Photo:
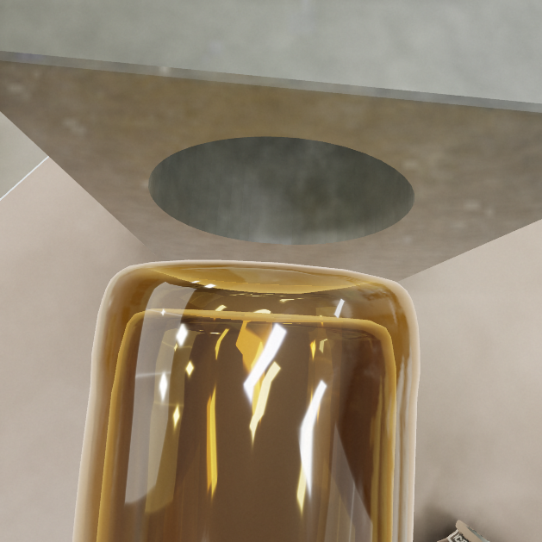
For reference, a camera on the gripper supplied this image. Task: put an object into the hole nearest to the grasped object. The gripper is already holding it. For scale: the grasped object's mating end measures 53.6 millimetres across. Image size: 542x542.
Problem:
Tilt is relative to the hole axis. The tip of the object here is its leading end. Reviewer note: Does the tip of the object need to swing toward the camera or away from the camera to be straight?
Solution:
The tip needs to swing 5.7° away from the camera.

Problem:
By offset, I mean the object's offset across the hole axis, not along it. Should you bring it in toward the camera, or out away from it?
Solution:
Out away from it

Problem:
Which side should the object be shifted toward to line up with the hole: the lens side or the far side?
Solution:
the far side

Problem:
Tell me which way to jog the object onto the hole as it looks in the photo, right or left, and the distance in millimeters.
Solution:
Right, 2 millimeters
